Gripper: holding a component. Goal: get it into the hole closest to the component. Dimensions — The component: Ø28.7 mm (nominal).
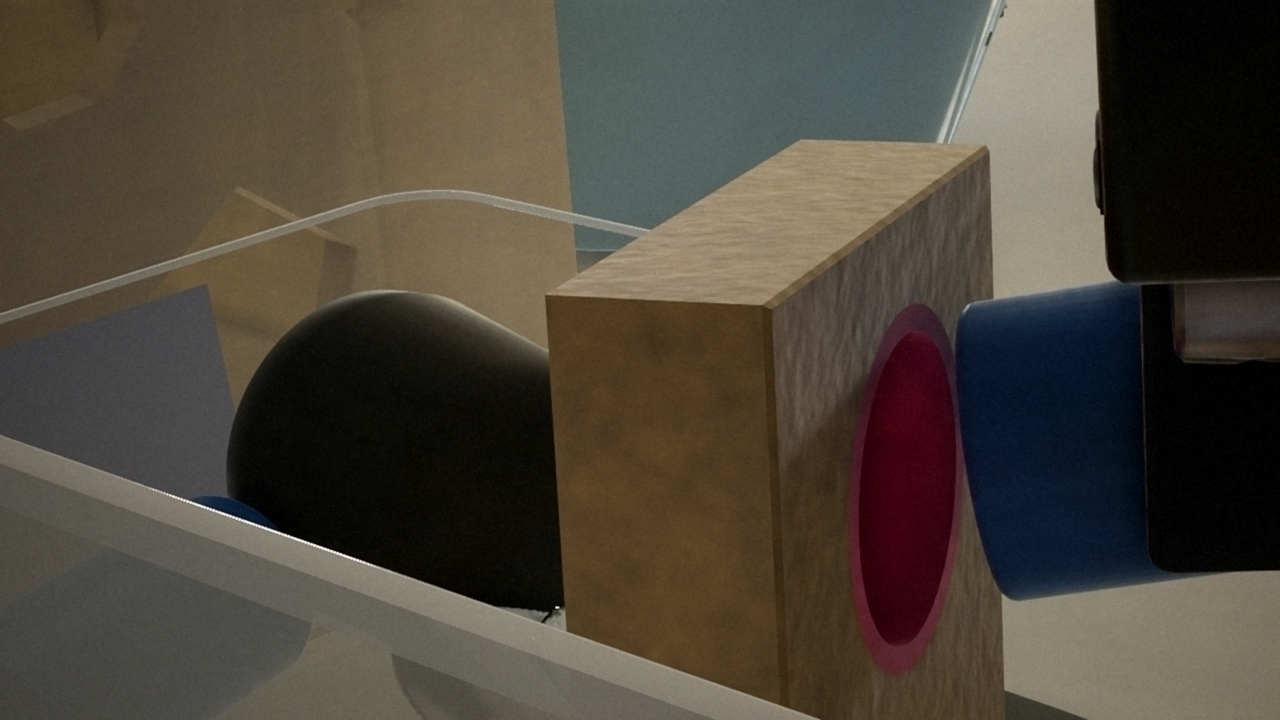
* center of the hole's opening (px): (909,489)
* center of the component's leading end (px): (984,453)
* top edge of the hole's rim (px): (919,331)
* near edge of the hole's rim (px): (859,486)
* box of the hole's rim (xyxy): [858, 331, 955, 646]
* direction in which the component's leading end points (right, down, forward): [-0.96, 0.15, 0.25]
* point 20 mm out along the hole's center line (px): (1115,503)
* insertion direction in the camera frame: [-0.92, -0.05, 0.38]
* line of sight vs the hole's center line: 72.5 deg
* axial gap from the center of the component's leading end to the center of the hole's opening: 5.9 mm
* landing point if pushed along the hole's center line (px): (925,449)
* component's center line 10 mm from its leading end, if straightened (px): (1086,459)

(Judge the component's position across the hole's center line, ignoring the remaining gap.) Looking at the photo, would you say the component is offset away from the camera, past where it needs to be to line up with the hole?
Yes

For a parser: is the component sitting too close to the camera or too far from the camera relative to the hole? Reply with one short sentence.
It is too far from the camera.

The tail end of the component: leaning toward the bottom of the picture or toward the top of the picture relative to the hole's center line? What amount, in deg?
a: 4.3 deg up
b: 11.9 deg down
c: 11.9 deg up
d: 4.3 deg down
c

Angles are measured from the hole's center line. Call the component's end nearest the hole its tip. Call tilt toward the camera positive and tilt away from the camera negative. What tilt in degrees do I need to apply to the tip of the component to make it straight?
-7.4°

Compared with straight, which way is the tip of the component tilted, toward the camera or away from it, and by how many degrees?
Toward the camera, 7.4°
